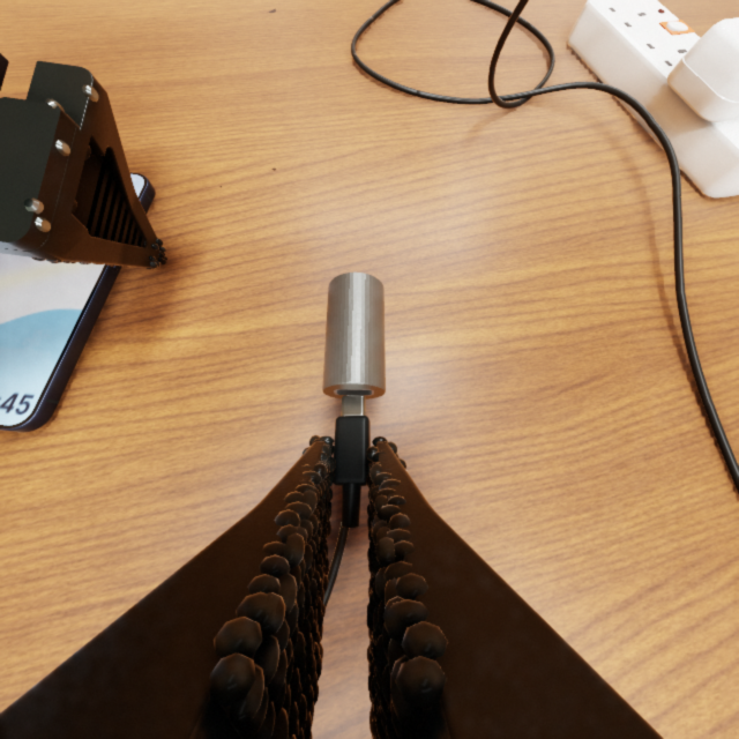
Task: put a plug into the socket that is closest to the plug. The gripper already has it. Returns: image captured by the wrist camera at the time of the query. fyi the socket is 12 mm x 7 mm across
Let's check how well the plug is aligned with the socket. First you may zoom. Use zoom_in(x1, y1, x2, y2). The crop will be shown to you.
zoom_in(240, 370, 430, 560)
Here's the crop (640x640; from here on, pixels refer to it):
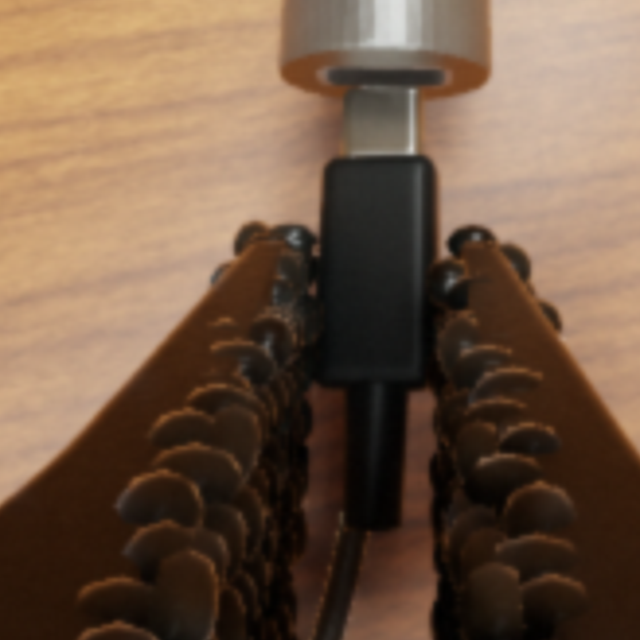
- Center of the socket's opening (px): x=385, y=77
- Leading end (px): x=383, y=87
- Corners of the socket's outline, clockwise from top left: x=322, y=67, x=446, y=68, x=444, y=86, x=327, y=85
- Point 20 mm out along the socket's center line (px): x=380, y=283
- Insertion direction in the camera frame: [0.00, -0.94, 0.33]
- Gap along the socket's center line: 0.6 mm
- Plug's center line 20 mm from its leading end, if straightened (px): x=379, y=290
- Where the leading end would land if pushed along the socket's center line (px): x=383, y=82

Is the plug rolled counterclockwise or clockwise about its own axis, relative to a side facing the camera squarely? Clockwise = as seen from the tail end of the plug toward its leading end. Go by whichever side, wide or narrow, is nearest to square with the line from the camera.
Counterclockwise

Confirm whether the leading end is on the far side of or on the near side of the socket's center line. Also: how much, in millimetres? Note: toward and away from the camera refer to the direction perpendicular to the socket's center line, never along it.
Far side, 1.9 mm

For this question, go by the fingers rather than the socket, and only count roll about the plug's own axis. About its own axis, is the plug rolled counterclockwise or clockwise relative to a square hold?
Counterclockwise

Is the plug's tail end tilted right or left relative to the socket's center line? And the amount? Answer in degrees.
0°
